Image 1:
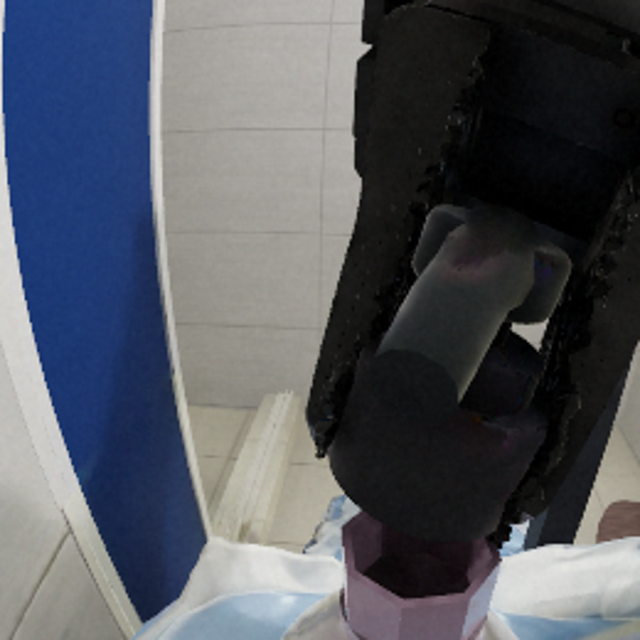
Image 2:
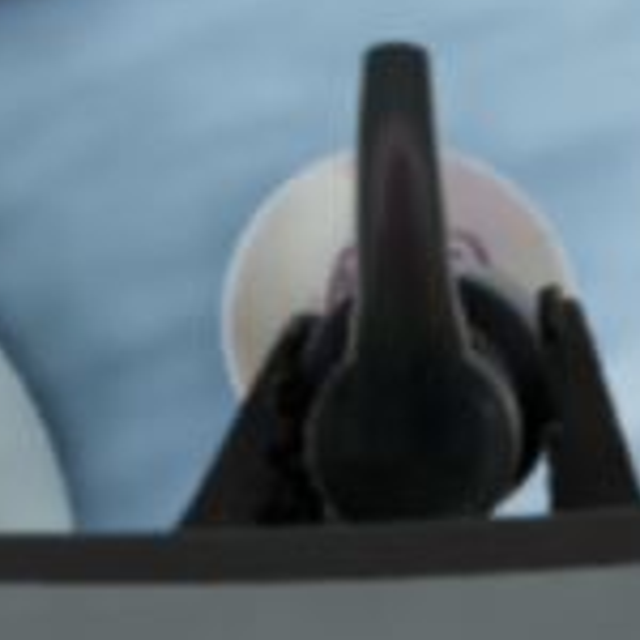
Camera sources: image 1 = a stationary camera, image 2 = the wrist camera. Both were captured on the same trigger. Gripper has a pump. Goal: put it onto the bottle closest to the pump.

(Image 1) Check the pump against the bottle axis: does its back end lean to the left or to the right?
Right
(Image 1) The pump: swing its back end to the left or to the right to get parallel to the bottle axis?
Left
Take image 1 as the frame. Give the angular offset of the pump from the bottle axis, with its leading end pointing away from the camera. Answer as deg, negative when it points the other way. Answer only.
-3
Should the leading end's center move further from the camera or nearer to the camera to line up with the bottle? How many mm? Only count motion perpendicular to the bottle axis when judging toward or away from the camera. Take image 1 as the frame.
Nearer, 9.4 mm
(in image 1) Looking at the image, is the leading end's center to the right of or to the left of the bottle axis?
Left
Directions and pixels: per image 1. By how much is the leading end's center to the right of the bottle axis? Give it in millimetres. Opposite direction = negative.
-1.0
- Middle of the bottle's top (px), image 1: (420, 544)
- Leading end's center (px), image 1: (421, 472)
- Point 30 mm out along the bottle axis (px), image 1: (438, 373)
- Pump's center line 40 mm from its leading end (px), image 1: (516, 234)
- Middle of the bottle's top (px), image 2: (416, 309)
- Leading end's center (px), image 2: (444, 377)
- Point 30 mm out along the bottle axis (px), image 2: (432, 306)
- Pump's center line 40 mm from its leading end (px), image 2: (389, 441)
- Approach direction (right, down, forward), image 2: [-0.01, 0.06, 1.00]
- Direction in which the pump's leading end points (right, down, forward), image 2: [0.20, -0.04, 0.98]
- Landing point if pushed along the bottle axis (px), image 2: (440, 375)
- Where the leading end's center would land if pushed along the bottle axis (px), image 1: (418, 503)
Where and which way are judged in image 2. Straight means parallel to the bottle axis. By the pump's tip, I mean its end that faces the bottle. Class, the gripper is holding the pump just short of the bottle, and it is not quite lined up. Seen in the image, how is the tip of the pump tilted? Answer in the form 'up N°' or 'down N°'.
up 6°
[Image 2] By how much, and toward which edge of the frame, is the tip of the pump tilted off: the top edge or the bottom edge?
6° toward the top edge
